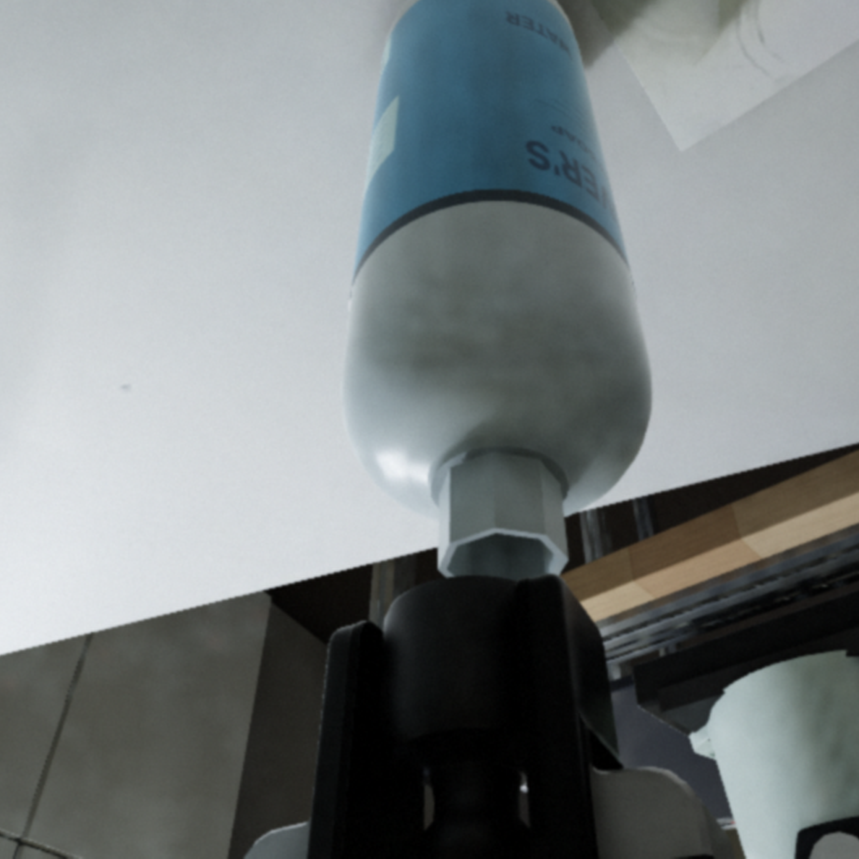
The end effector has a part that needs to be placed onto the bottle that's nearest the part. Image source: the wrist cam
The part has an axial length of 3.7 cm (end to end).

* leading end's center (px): (471, 617)
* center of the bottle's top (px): (502, 564)
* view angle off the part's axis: 62 degrees
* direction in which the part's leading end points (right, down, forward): [0.00, -0.73, 0.69]
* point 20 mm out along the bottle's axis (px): (507, 675)
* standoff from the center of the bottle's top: 12 mm
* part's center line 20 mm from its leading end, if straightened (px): (473, 745)
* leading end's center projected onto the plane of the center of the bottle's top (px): (470, 552)
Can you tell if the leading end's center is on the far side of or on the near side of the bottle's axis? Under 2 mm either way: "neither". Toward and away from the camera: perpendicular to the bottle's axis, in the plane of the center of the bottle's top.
near side
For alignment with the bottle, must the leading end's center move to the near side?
no
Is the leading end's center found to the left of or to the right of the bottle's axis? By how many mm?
5 mm left
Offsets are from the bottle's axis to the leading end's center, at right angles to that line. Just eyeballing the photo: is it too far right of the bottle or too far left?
It's too far left.
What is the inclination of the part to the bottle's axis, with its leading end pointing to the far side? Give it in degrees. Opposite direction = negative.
0
